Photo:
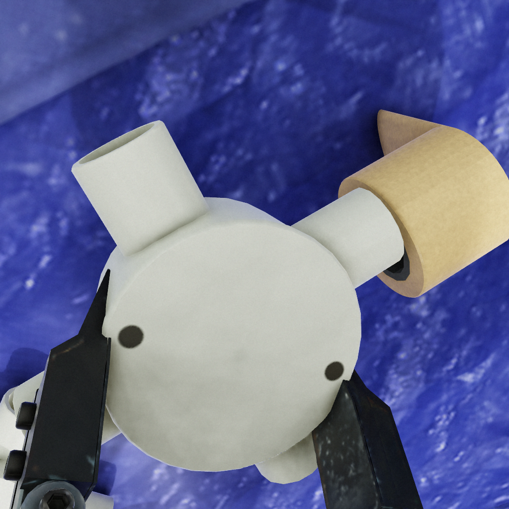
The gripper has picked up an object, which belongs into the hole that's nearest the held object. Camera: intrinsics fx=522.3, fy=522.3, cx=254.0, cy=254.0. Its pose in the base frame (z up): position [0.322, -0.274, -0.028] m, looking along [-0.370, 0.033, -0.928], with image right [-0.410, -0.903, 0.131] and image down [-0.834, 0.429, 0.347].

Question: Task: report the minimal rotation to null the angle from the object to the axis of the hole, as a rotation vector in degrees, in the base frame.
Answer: [1, 0, -1]

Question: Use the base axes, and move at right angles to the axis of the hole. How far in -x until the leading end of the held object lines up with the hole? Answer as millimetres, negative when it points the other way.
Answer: 10

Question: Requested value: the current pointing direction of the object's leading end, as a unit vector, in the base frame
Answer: [0.02, -0.98, -0.19]

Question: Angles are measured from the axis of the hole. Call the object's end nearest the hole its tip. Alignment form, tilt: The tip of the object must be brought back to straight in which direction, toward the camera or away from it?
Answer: The tip must be brought back 2° away from the camera.

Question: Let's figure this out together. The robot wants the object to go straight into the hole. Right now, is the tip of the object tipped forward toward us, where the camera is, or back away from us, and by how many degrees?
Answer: Forward toward us, 2 degrees.

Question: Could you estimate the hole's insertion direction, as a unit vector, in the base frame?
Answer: [0.00, -0.98, -0.22]

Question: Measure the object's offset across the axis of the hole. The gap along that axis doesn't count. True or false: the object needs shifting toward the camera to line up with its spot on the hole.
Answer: False

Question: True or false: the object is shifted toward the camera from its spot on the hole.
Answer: True
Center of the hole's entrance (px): (377,239)
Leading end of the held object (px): (378,223)
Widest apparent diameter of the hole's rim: 79 px
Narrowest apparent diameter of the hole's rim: 30 px
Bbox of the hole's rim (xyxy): [353, 203, 403, 273]
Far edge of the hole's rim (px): (365,246)
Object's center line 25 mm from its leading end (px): (306,266)
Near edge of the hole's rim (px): (392,231)
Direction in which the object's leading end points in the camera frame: [0.85, -0.50, 0.14]
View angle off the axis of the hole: 68°
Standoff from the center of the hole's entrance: 3 mm
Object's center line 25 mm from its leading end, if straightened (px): (307,266)
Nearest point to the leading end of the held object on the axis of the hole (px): (369,243)
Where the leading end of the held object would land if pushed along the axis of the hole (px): (386,218)
